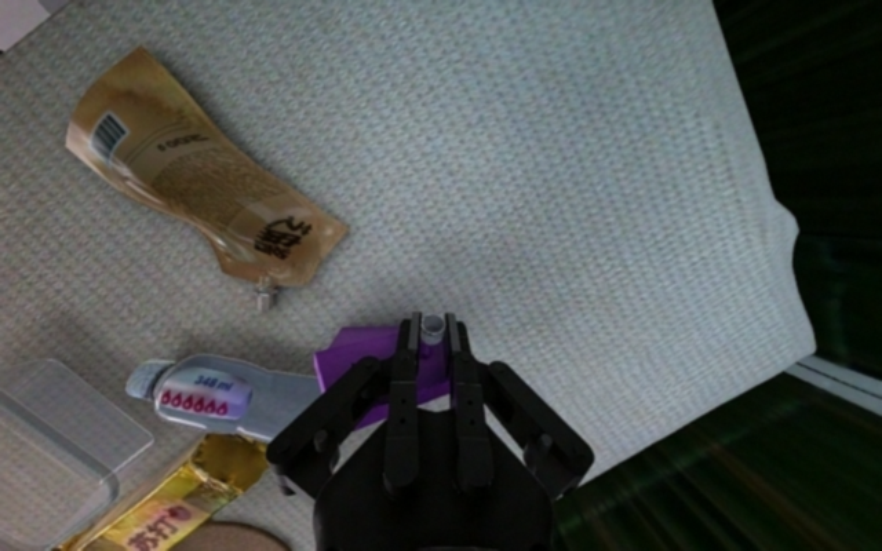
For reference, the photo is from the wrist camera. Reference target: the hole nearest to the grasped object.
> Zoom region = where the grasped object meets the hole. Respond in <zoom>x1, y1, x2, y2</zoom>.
<zoom>370, 250, 510, 390</zoom>
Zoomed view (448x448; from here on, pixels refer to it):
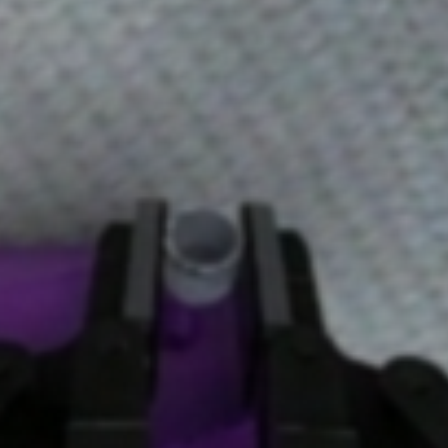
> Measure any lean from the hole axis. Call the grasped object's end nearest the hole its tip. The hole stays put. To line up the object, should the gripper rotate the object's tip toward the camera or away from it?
Rotate the tip 23° toward the camera.
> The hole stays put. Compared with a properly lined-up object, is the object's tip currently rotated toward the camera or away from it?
The tip is rotated 23° away from the camera.
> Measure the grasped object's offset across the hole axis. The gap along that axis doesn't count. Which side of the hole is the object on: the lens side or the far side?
the lens side
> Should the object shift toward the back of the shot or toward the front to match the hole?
Toward the back
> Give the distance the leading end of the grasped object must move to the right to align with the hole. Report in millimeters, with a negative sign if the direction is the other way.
-5.0
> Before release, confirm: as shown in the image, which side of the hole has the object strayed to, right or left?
Right
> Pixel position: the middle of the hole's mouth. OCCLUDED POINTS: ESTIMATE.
(168, 324)
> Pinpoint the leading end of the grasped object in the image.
(198, 275)
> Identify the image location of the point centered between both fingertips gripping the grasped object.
(201, 255)
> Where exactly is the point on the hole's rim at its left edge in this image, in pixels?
(131, 318)
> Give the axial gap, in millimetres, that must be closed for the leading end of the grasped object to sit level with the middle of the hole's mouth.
16.7 mm
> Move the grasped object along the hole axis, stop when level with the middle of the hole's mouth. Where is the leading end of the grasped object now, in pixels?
(188, 334)
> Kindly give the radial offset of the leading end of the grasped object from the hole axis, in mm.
5.5
